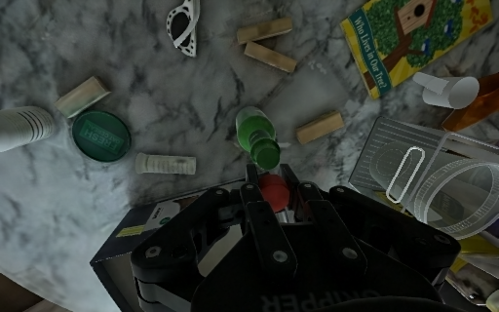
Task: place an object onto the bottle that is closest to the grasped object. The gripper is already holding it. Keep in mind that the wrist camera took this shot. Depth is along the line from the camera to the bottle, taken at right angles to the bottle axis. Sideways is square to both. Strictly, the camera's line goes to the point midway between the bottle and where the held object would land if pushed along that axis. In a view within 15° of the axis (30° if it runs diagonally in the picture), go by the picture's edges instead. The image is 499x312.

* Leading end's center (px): (270, 187)
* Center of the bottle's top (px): (268, 159)
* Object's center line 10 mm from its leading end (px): (272, 195)
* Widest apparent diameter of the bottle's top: 24 px
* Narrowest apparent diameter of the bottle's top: 21 px
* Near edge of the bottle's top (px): (264, 148)
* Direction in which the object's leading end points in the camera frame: [-0.09, -0.36, 0.93]
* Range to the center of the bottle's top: 17.6 cm
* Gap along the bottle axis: 29 mm
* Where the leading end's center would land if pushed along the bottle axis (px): (264, 171)
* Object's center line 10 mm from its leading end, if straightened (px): (272, 194)

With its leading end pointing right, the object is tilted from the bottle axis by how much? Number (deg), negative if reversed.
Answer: 0

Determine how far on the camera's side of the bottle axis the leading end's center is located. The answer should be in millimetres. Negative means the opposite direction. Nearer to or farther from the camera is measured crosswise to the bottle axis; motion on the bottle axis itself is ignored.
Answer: -10

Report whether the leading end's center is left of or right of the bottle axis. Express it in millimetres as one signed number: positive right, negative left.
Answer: -7
